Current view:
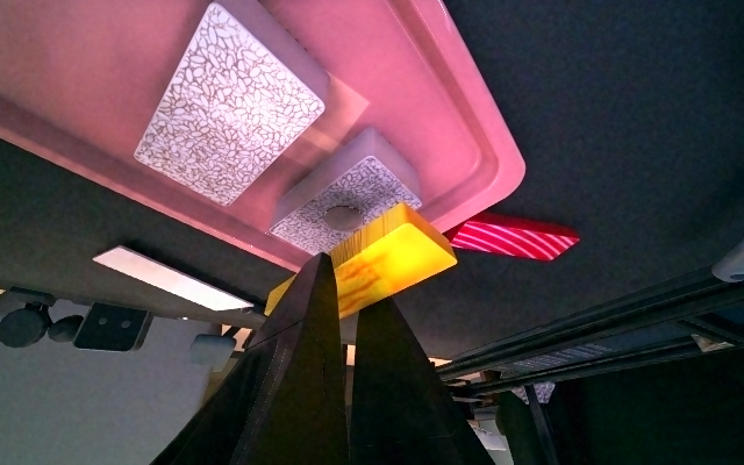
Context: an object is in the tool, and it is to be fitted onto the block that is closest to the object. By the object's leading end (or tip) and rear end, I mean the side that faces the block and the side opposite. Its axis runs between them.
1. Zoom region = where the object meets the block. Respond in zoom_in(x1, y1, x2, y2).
zoom_in(170, 10, 540, 380)
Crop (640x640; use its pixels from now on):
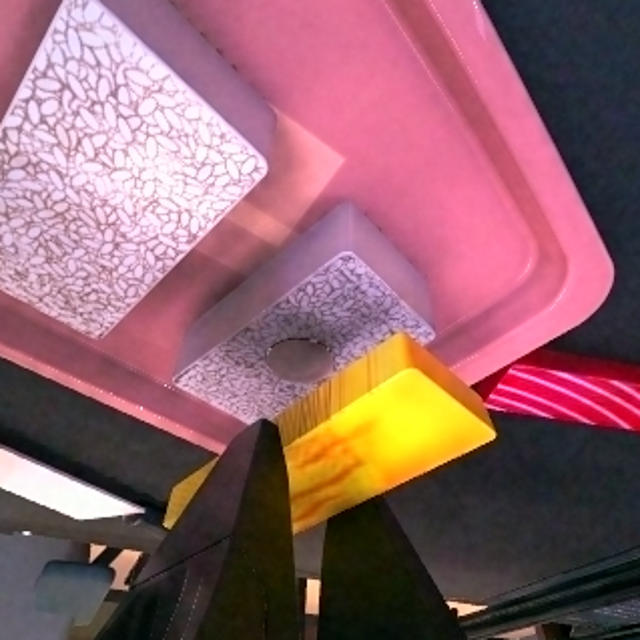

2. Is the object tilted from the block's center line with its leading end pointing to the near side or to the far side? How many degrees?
Far side, 5 degrees

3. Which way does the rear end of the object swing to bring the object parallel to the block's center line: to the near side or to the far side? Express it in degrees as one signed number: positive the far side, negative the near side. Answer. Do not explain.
+5

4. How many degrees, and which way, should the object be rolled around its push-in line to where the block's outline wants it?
3° clockwise.

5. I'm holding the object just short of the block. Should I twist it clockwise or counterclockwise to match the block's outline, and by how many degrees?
Clockwise, 3 degrees.

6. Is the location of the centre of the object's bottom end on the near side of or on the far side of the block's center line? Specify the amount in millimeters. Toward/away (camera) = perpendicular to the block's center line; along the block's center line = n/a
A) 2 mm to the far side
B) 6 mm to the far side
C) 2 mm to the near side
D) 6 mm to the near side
D

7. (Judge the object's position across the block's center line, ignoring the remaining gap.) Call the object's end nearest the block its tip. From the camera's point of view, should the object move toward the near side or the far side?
Toward the far side.
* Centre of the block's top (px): (297, 362)
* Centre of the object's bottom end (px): (309, 447)
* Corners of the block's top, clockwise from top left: (165, 383), (347, 247), (443, 339), (265, 435)
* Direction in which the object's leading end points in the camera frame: [0.00, -0.73, 0.68]
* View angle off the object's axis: 55 degrees
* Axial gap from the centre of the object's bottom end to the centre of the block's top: 30 mm
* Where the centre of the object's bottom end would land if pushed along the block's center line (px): (314, 349)
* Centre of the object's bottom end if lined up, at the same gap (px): (289, 459)
